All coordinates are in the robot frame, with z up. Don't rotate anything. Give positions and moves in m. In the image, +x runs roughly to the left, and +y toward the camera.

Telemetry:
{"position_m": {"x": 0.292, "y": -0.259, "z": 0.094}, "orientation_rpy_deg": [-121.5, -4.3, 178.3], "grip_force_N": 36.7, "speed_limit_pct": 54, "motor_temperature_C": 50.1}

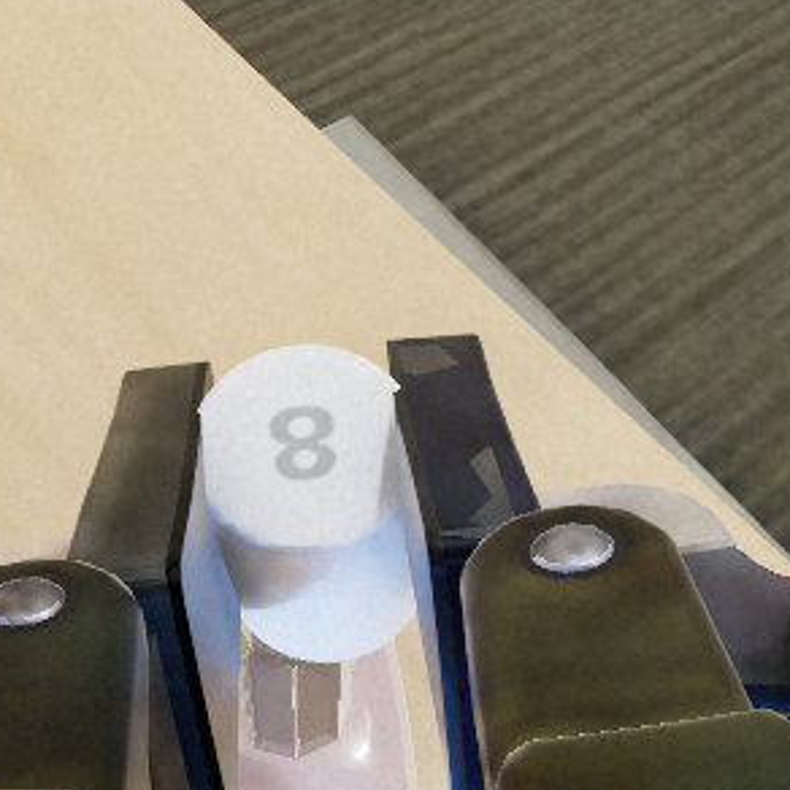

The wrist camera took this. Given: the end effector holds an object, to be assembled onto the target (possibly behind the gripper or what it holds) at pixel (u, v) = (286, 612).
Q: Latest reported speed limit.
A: 54%
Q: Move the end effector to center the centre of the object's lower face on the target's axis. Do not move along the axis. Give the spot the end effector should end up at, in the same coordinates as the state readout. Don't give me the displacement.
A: {"x": 0.296, "y": -0.263, "z": 0.094}
